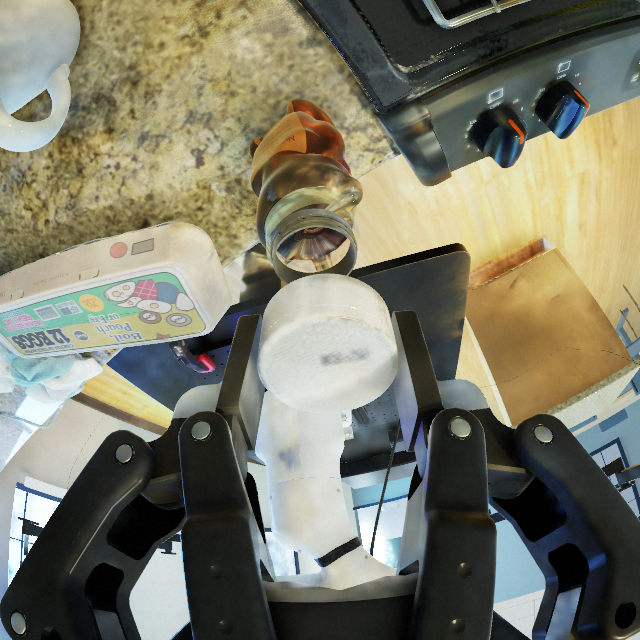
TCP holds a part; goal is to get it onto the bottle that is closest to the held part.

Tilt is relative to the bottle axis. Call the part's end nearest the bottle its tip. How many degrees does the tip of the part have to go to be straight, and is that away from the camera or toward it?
13°, toward the camera
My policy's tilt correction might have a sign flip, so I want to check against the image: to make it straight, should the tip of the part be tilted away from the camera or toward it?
The tip should be tilted toward the camera.
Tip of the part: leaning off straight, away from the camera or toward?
Away
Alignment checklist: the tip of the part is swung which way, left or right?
right
